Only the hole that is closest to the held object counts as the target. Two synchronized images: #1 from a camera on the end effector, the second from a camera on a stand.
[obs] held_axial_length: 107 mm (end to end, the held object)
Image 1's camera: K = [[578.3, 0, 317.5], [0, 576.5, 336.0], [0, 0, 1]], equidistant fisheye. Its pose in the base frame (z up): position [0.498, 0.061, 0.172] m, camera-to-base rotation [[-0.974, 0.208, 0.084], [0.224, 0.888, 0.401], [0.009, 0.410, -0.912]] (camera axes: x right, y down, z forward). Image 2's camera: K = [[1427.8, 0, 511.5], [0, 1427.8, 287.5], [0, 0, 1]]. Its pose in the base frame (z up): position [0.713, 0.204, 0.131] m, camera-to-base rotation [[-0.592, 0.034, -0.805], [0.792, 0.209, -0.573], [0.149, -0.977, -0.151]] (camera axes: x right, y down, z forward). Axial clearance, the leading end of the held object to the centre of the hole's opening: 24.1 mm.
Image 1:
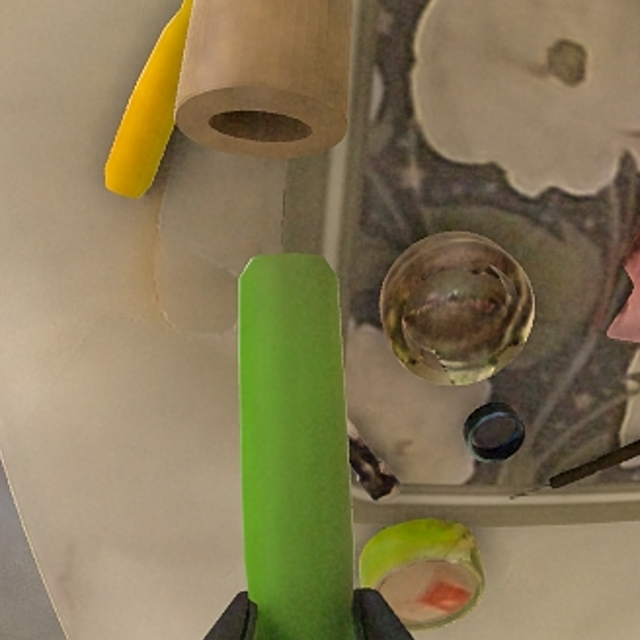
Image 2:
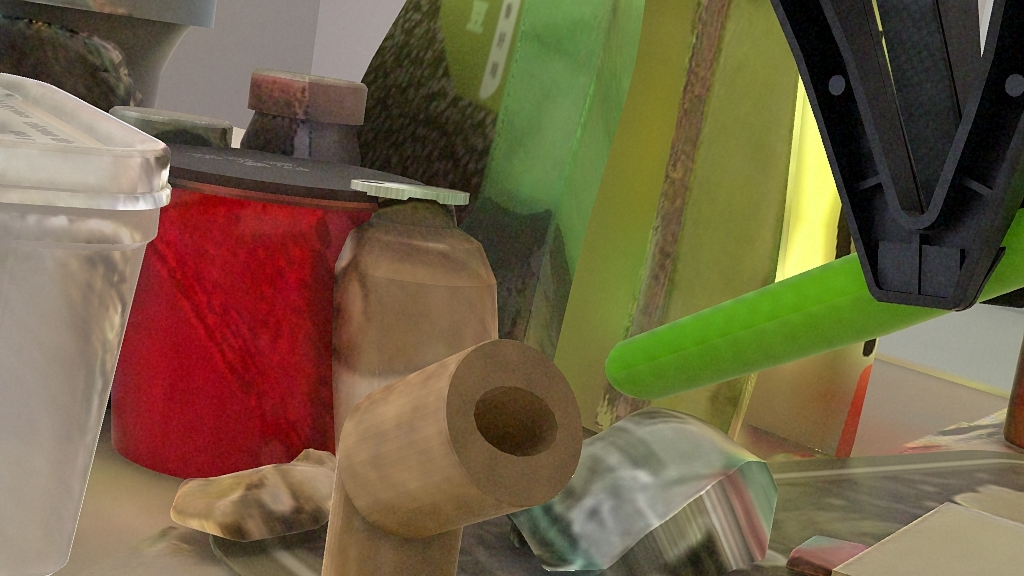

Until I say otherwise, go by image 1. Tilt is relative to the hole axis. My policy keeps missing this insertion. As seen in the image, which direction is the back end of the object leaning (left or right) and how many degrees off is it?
Right, 6 degrees

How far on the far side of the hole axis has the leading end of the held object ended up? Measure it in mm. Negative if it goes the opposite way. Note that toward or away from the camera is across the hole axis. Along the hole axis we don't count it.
-3.0

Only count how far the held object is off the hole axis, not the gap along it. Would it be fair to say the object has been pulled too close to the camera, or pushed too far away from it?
pulled
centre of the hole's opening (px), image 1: (260, 127)
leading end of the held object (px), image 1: (287, 258)
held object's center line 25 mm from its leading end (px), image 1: (293, 415)
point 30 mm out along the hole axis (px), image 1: (245, 294)
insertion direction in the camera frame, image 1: [0.06, -1.00, 0.08]
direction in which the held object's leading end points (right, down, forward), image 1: [-0.04, -1.00, 0.07]
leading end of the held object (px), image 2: (629, 374)
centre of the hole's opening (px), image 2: (516, 421)
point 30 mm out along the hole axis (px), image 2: (625, 381)
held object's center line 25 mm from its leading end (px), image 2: (744, 335)
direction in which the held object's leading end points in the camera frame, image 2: [-0.66, 0.28, 0.70]
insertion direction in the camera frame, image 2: [-0.58, 0.28, 0.76]
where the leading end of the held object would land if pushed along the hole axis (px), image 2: (543, 405)
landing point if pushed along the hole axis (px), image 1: (297, 122)

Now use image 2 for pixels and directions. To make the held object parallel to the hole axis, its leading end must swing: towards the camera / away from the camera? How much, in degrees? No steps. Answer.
5 deg away

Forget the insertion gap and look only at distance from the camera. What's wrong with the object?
Too far from the camera.
